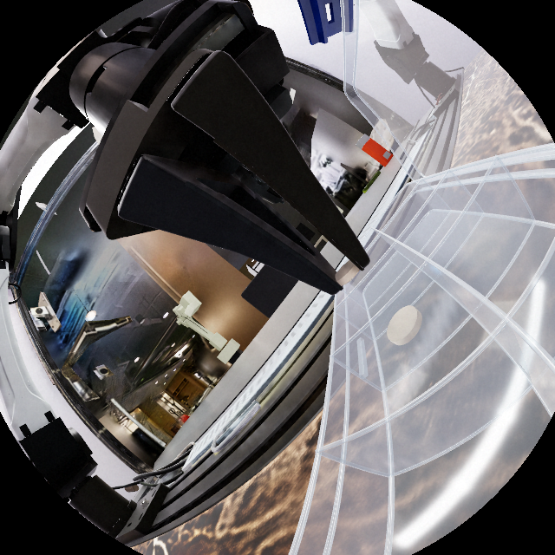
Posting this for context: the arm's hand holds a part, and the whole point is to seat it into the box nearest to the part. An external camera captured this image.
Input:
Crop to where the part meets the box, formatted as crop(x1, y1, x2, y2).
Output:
crop(240, 160, 440, 360)
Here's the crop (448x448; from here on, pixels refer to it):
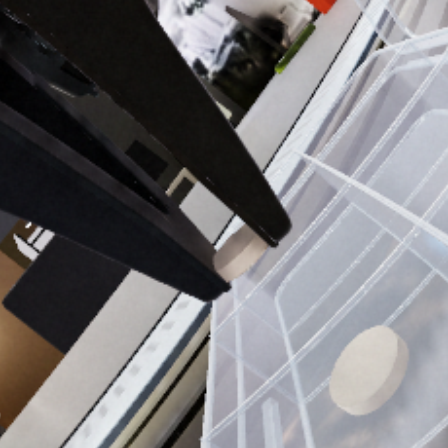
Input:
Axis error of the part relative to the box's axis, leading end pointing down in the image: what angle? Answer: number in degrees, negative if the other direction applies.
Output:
6
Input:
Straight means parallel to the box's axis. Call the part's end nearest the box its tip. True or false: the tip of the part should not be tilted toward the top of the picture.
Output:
False
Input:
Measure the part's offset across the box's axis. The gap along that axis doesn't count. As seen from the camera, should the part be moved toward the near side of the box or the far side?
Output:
far
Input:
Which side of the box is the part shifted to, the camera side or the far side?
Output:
The camera side, 2.8 mm.
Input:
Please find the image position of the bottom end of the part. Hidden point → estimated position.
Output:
(251, 260)
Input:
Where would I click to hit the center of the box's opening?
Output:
(271, 240)
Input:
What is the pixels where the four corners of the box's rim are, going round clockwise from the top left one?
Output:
(314, 163), (347, 182), (212, 334), (215, 280)
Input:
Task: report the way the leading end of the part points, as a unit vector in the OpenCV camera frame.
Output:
[0.73, 0.68, 0.03]
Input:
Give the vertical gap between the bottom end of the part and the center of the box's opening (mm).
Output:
1.2 mm
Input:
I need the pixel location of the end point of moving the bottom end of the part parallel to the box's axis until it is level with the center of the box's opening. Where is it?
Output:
(256, 265)
